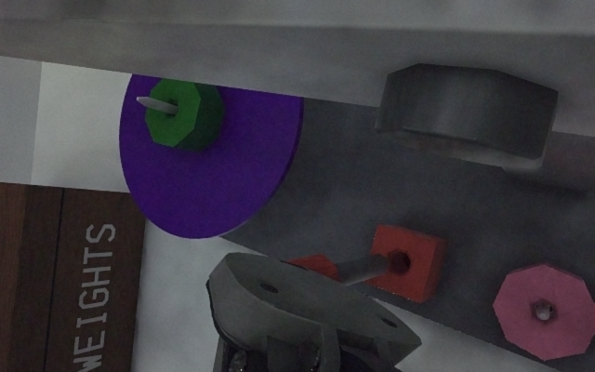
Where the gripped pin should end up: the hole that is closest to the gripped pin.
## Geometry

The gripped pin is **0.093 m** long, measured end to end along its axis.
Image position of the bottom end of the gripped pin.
(383, 262)

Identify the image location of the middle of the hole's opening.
(398, 262)

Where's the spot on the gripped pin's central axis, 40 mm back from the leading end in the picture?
(333, 276)

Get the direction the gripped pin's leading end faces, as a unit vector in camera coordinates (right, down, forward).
[0.67, -0.01, 0.74]

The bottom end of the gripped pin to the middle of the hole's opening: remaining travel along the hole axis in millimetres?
16 mm

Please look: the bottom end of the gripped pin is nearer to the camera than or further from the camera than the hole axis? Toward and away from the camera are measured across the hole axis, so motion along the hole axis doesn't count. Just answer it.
Further

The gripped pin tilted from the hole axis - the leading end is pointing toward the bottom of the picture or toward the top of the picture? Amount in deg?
Up, 1.6 deg

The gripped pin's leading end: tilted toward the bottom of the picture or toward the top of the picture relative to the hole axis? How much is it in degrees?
Up, 1.6 deg

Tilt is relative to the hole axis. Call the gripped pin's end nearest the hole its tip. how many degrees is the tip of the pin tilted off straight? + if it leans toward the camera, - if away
+12.1°

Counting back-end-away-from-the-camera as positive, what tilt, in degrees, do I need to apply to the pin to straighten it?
-12.1 degrees
